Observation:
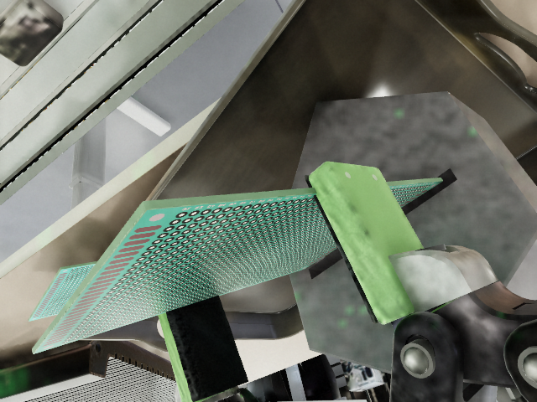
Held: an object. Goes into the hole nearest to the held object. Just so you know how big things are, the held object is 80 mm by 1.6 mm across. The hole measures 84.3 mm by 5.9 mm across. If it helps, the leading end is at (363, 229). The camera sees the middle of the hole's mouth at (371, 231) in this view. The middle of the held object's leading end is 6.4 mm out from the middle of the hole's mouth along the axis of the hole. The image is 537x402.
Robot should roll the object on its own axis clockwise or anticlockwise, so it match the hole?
anticlockwise
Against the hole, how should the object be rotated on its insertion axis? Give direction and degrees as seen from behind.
Anticlockwise 3°
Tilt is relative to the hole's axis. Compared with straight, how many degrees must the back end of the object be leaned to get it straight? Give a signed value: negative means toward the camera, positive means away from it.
+11°
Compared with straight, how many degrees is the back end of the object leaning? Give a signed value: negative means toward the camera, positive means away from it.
-11°
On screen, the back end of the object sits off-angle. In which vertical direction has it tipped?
Down
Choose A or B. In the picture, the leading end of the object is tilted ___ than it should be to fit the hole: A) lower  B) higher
B
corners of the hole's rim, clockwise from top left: (308, 269), (450, 168), (457, 179), (311, 279)
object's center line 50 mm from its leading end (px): (287, 248)
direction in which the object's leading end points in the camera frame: [0.69, -0.07, 0.72]
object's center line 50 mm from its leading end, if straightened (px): (274, 206)
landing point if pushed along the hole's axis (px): (372, 232)
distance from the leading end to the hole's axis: 0.6 mm
